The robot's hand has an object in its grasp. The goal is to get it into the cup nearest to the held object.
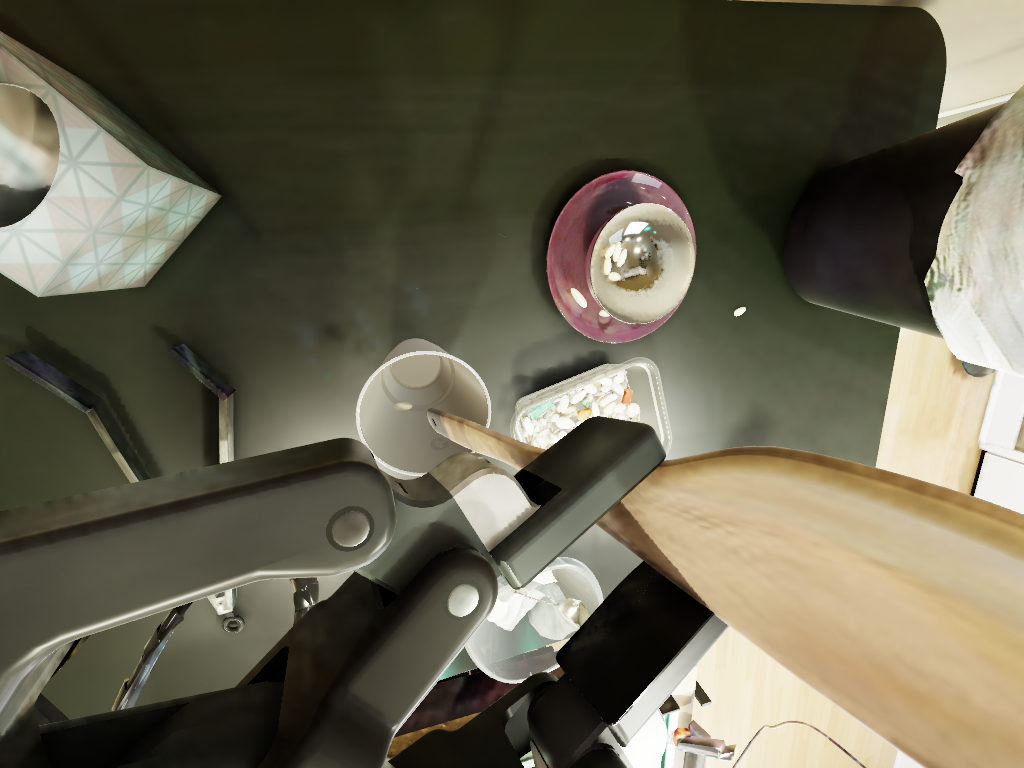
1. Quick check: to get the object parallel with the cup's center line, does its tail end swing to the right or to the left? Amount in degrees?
11 deg left

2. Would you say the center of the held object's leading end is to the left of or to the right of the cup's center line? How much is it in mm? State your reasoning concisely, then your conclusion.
Leading end at [433, 420], cup at [426, 416]
Gap along the axis ≈ 19.8 mm
Pushed straight in, it lands at [430, 410]
Its miss has a component of 5.6 px to the right
Scale that way ≈ 1.39 px/mm
Offset = 5.6 / 1.39 = 4.0 mm
Answer: 4.0 mm right

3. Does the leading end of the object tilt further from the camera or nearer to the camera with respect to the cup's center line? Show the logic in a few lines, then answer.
Leading end at [433, 420]
50 mm back along its center line: [452, 429]
If it were straight, that would be at [440, 450]
The difference has a component of 16.1 px nearer to the camera
At about 1.58 px/mm, that's 16.1 / 1.58 = 10.2 mm
Its tail end leans asin(10.2 / 50) = 12° that way, so its leading end points further from the camera
Answer: Further

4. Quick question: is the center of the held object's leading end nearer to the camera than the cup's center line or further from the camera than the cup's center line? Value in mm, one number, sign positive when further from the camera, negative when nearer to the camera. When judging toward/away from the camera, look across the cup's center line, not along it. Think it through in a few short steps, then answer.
Leading end at [433, 420], cup at [426, 416]
Gap along the axis ≈ 19.8 mm
Pushed straight in, it lands at [430, 410]
Its miss has a component of 4.2 px nearer to the camera
Scale that way ≈ 1.28 px/mm
Offset = 4.2 / 1.28 = 3.3 mm
Answer: -3.3

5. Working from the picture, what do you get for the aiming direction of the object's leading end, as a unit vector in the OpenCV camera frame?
[-0.39, -0.03, 0.92]

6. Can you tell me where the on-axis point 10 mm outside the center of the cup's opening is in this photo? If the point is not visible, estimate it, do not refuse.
[427, 420]

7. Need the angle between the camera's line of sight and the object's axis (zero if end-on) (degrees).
14

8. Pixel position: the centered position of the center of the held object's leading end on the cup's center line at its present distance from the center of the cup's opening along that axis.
[428, 425]

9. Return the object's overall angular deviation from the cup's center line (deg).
16
